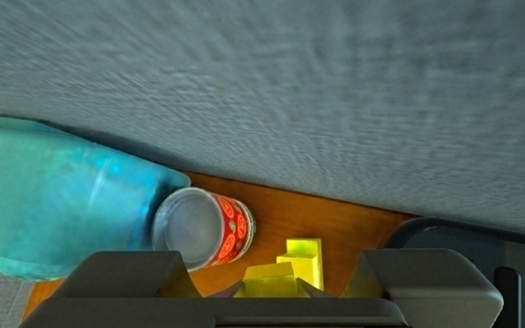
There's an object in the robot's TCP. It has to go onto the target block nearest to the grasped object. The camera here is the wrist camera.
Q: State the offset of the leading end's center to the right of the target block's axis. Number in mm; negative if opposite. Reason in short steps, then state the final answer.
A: Leading end at (271, 286), target block at (295, 278)
Gap along the axis ≈ 30.1 mm
Pushed straight on, it lands at (282, 278)
Its miss has a component of 12.7 px to the left
Scale that way ≈ 1.29 px/mm
Offset = 12.7 / 1.29 = 9.8 mm
Answer: -9.8

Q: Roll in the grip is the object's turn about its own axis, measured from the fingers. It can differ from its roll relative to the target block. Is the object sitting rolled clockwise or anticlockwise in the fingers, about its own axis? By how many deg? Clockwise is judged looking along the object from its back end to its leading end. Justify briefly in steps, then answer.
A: Across its leading end, its midline runs from (249, 289) to (294, 283)
Square in the fingers, that would run from (249, 286) to (294, 286)
So it's rolled about 6° anticlockwise
Answer: anticlockwise, 6°

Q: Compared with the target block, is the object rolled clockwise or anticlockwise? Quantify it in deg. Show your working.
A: Across its leading end, its midline runs from (249, 289) to (294, 283)
Matched to the target block, that would run from (249, 286) to (294, 286)
So it's rolled about 6° anticlockwise
Answer: anticlockwise, 6°

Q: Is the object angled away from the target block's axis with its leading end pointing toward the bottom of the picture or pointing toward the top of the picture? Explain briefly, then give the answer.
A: Leading end at (271, 286)
10 mm back along its center line: (271, 292)
If it were straight, that would be at (267, 289)
The difference has a component of 2.2 px toward the bottom of the picture
At about 1.79 px/mm, that's 2.2 / 1.79 = 1.2 mm
Its back end leans asin(1.2 / 10) = 7° that way, so its leading end points toward the top of the picture
Answer: up

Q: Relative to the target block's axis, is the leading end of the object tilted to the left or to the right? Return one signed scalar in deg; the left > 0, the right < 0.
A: 15

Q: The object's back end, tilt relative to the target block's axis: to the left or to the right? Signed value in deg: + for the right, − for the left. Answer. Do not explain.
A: 15

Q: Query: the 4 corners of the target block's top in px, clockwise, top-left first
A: (276, 256), (313, 257), (315, 303), (276, 300)

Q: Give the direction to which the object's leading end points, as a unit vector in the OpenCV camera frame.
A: [0.04, 0.15, 0.99]

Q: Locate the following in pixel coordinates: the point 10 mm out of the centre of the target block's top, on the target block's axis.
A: (292, 281)

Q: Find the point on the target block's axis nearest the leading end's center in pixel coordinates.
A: (286, 287)

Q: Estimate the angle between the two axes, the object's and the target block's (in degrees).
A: 17°
